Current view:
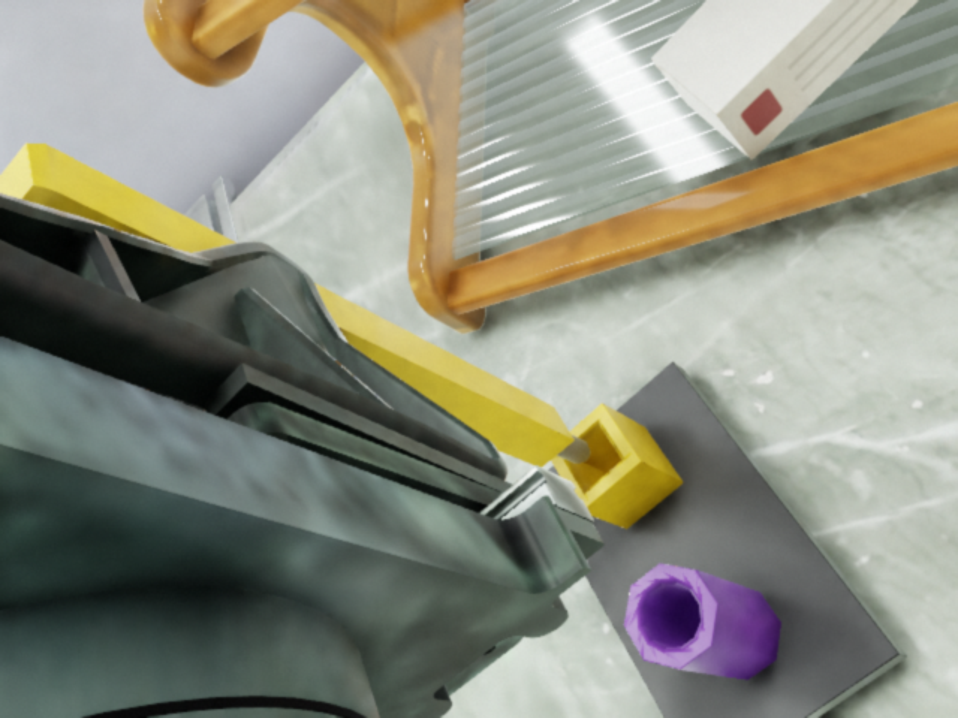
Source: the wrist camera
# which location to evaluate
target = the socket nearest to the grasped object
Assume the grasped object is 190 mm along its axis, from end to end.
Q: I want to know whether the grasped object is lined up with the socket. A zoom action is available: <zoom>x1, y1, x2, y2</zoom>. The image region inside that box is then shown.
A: <zoom>520, 400, 670, 550</zoom>
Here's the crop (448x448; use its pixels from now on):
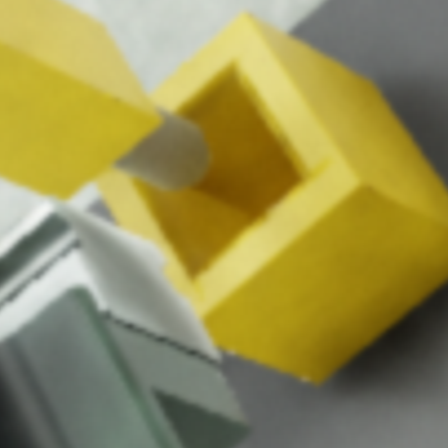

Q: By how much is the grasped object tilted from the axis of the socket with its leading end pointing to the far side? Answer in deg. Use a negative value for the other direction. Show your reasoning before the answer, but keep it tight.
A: If it were straight, the grasped object would be seen about 35° from end-on
It's seen about 32° from end-on
Its back end leans 35 - 32 = 3° to the near side, so its leading end points to the far side
Final answer: 3

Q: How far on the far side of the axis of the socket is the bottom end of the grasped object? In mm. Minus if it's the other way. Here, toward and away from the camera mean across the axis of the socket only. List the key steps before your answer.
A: Leading end at [188, 161], socket at [213, 169]
Gap along the axis ≈ 1.2 mm
Pushed straight in, it lands at [194, 163]
Its miss has a component of 19.7 px to the far side
Scale that way ≈ 7.61 px/mm
Offset = 19.7 / 7.61 = 2.6 mm
Final answer: 2.6

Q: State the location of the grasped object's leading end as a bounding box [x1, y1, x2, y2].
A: [161, 130, 215, 191]

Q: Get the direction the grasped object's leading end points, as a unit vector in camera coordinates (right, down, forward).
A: [0.58, 0.31, 0.75]

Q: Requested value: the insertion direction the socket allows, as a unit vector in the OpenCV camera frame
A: [0.61, 0.32, 0.73]

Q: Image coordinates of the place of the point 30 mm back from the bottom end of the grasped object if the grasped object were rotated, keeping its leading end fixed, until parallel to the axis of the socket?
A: [34, 88]
